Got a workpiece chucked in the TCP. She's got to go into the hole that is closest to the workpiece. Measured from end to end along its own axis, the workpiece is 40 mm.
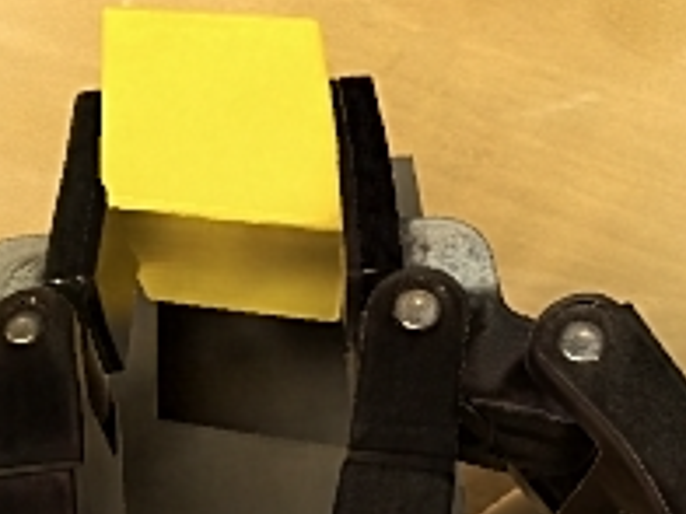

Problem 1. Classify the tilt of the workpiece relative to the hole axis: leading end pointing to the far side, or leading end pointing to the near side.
far side

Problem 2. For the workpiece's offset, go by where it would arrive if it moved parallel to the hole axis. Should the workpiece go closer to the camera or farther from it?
Closer

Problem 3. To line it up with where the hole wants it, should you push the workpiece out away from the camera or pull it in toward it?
Pull in

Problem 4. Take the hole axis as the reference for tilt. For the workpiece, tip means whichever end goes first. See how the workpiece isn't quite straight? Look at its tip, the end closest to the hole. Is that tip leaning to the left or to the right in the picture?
Right
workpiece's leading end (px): [237, 222]
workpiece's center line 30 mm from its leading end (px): [221, 140]
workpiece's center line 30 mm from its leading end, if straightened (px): [239, 115]
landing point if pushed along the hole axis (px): [237, 239]
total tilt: 9°
